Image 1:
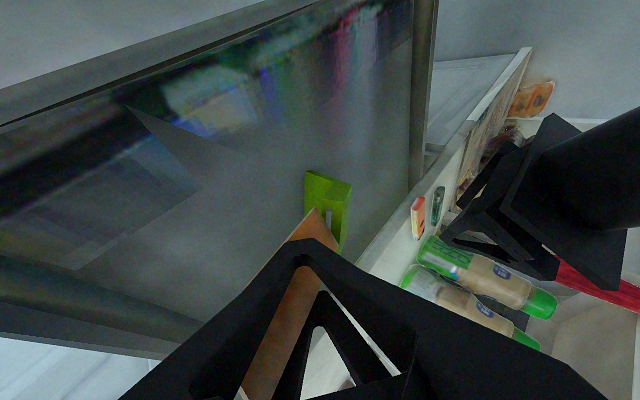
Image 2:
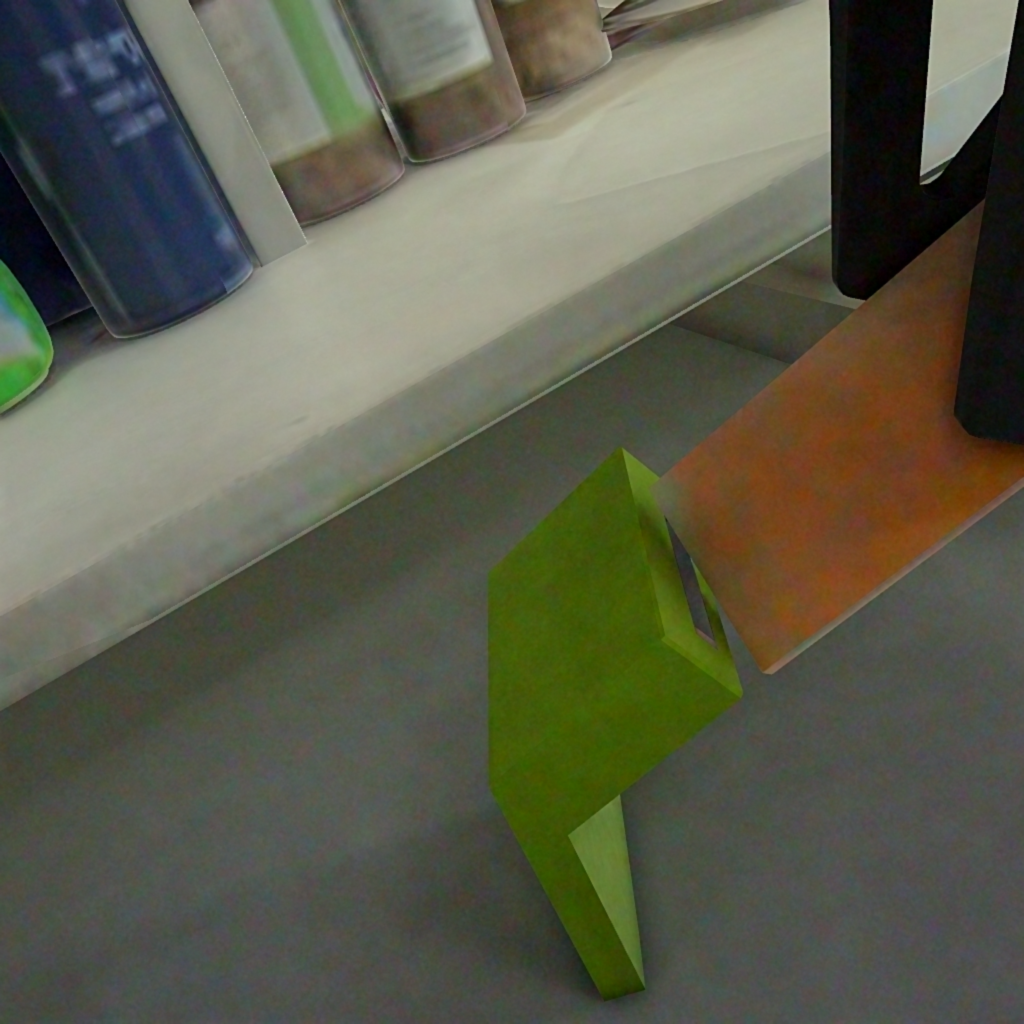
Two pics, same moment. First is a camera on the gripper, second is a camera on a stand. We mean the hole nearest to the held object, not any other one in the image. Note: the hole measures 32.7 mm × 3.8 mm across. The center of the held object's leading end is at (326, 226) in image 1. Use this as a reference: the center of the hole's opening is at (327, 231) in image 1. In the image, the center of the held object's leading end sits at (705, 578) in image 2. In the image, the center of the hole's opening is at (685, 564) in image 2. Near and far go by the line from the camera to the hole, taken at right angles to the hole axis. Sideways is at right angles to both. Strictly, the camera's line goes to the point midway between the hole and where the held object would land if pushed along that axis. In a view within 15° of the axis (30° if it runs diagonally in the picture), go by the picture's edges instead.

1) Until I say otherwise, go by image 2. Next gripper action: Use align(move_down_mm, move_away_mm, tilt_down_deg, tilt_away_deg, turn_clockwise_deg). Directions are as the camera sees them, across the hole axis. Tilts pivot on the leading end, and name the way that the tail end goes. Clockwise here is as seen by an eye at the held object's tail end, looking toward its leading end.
align(-3.4, 3.9, -2, 0, 34)
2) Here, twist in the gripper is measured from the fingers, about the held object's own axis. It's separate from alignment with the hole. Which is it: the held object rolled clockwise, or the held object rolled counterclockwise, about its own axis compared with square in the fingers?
counterclockwise
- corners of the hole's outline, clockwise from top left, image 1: (326, 210), (331, 211), (329, 250), (324, 249)
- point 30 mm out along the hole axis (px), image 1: (313, 260)
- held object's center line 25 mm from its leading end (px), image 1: (312, 249)
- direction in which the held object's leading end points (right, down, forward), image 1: [0.34, -0.39, 0.85]
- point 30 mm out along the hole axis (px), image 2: (847, 421)
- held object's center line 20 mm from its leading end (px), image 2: (819, 487)
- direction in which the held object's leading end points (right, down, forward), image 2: [-0.68, 0.62, 0.38]
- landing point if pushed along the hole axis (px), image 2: (694, 587)
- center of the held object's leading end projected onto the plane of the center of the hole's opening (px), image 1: (327, 225)
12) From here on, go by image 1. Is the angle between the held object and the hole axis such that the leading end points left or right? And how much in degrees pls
2 deg right
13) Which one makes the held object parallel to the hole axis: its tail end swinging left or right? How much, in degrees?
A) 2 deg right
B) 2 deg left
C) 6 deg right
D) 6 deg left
A
